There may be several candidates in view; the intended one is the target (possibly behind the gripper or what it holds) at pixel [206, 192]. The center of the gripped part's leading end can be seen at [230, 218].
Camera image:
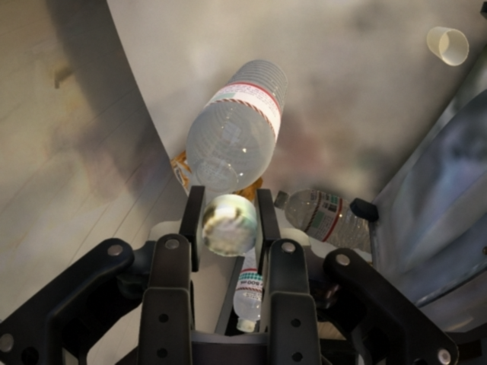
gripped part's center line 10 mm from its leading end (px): [229, 230]
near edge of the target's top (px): [211, 178]
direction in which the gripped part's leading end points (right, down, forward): [-0.03, -0.40, 0.91]
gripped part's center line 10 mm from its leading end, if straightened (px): [224, 235]
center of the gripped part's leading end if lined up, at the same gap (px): [194, 218]
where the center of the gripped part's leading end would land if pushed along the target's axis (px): [240, 191]
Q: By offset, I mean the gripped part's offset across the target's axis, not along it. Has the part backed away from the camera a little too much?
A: No
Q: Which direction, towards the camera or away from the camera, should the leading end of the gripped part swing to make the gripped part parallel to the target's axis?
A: towards
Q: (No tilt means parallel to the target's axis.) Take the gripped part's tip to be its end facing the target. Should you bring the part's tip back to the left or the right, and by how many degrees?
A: The right, 7°
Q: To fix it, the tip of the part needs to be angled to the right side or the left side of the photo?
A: It needs to be angled to the right side.
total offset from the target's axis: 20.6 mm
